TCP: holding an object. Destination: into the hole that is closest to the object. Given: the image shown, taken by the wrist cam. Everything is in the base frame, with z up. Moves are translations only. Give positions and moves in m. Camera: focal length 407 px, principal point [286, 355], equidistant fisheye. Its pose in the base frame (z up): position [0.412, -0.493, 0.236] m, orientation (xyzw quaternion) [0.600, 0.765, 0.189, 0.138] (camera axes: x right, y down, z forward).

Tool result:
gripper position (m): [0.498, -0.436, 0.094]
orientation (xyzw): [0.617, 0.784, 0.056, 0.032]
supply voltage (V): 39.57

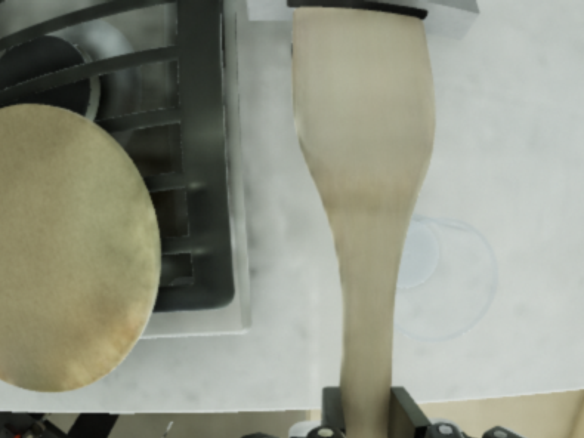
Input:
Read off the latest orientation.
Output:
[0.617, 0.784, 0.056, 0.032]

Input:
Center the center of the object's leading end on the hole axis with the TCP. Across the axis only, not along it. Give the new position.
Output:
[0.498, -0.436, 0.094]
